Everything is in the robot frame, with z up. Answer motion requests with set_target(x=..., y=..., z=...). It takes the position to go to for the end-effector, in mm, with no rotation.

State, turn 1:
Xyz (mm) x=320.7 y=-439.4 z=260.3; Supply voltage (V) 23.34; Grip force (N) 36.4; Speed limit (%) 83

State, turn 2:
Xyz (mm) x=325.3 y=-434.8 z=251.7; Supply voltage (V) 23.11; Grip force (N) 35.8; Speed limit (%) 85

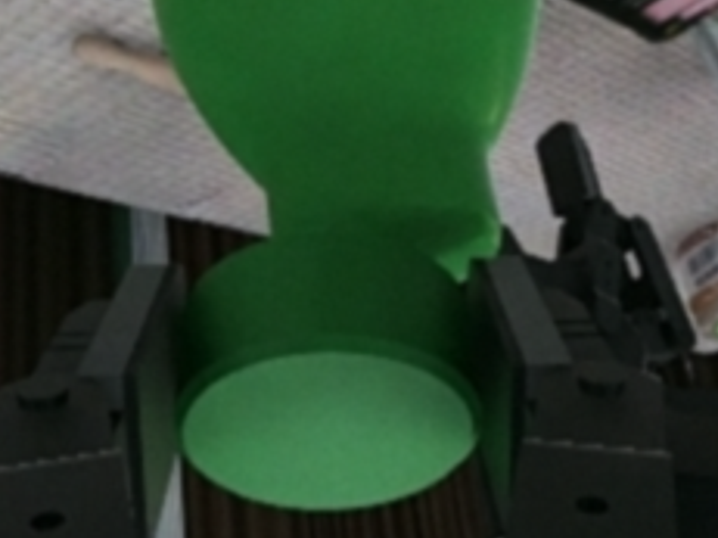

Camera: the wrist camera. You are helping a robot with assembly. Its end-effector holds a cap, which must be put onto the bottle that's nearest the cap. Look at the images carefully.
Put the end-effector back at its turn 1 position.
set_target(x=320.7, y=-439.4, z=260.3)

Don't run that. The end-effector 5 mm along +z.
set_target(x=325.3, y=-434.8, z=256.7)

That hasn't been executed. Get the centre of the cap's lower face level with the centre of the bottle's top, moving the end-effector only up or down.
set_target(x=325.3, y=-434.8, z=241.7)
